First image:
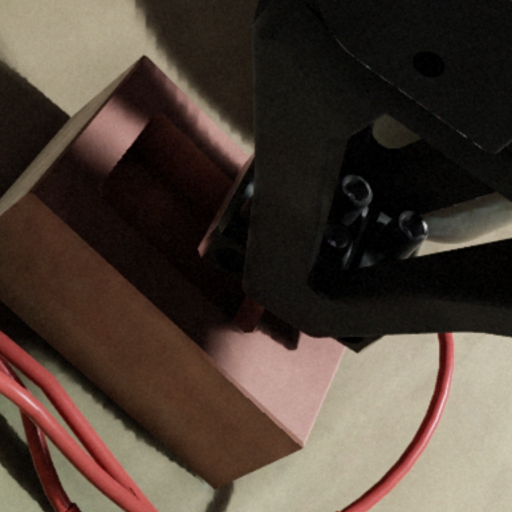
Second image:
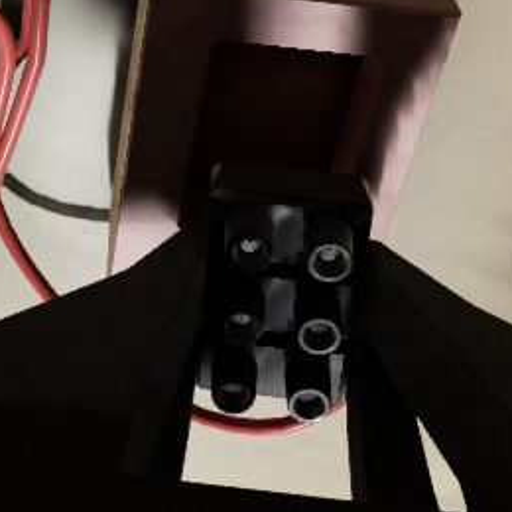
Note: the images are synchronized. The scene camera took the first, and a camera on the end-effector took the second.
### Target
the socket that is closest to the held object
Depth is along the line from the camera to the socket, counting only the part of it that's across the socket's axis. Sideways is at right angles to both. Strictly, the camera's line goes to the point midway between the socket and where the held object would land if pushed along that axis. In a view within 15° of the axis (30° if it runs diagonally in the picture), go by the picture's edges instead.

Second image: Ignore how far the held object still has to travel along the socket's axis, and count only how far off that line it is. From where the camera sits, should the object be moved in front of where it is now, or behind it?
in front
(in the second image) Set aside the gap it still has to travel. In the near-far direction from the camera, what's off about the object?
It's too far from the camera.
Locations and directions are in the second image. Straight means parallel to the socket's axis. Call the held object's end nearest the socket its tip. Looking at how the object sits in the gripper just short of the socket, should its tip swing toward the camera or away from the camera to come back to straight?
Its tip should swing 14° toward the camera.
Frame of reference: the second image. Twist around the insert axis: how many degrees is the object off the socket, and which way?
4°, counterclockwise
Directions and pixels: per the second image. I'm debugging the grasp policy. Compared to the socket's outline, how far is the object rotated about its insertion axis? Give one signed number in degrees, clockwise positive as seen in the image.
-4°
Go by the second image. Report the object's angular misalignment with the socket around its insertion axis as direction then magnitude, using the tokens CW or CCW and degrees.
CCW 4
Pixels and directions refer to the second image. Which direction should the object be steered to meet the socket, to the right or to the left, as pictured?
It should be steered to the right.
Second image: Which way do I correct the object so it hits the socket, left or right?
right
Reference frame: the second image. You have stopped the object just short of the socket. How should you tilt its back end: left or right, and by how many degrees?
Right, 3°
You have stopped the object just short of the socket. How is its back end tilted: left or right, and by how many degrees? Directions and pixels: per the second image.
Left, 3°
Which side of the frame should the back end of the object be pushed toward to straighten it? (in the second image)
Right
